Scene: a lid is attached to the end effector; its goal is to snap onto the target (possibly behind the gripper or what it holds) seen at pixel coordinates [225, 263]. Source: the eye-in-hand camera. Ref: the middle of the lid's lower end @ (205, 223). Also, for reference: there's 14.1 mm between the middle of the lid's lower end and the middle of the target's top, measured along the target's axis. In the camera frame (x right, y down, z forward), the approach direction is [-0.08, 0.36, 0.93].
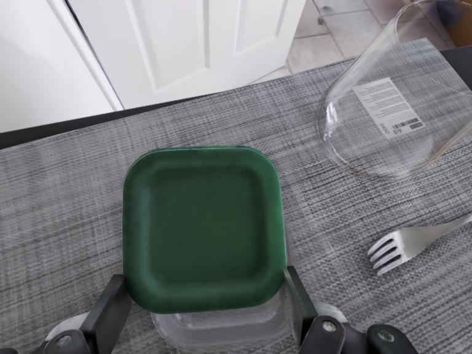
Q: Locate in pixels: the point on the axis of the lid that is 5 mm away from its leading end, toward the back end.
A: (204, 224)

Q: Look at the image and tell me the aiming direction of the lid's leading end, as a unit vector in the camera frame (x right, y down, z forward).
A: [-0.08, 0.13, 0.99]

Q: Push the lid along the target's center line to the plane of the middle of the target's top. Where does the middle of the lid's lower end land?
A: (206, 228)

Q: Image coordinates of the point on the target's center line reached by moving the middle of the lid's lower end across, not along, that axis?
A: (226, 262)

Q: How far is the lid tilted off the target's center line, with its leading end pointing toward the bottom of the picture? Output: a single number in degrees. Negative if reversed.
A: -14

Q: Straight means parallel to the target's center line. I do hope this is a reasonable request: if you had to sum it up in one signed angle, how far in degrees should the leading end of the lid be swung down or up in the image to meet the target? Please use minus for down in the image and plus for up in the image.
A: -14°

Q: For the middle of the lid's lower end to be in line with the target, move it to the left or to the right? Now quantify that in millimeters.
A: 12 mm right

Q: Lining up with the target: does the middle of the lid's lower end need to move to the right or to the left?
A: right

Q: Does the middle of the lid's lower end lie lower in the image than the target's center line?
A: no
